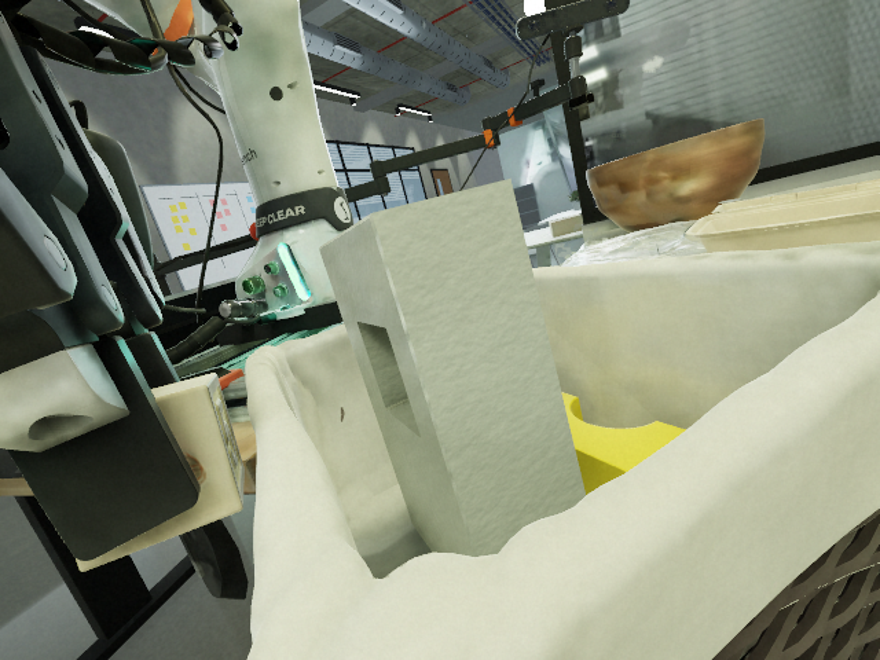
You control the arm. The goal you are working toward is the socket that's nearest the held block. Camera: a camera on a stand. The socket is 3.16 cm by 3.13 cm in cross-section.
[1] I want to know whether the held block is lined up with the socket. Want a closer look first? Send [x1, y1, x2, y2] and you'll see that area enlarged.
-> [60, 180, 450, 570]
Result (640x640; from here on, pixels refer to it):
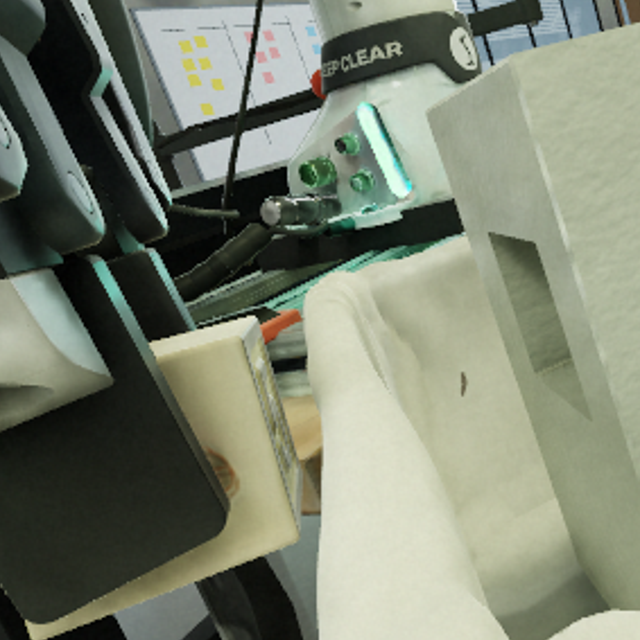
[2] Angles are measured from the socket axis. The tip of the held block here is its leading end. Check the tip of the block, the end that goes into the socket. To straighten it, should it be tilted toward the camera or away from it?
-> Toward the camera
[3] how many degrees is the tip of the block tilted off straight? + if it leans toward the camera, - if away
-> -2°
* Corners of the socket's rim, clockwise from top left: (487, 231), (535, 242), (593, 423), (535, 377)
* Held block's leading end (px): (276, 415)
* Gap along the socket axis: 43.4 mm
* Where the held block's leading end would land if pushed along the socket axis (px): (535, 311)
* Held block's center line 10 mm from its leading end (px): (203, 438)
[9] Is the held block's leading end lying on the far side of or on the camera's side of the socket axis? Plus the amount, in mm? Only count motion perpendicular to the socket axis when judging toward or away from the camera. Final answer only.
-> Camera's side, 2.4 mm
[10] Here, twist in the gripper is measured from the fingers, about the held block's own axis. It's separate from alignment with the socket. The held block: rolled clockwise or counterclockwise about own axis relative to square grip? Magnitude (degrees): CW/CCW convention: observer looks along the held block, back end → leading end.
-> Counterclockwise, 2°
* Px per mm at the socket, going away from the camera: 1.3
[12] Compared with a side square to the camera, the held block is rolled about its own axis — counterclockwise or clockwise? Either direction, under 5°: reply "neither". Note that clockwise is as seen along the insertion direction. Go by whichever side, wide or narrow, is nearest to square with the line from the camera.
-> Clockwise
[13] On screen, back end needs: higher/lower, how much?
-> Lower, 5°
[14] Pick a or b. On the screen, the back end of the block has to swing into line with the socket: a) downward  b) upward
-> a
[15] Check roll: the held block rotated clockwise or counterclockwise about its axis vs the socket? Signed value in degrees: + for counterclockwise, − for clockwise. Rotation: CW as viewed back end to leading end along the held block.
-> 4
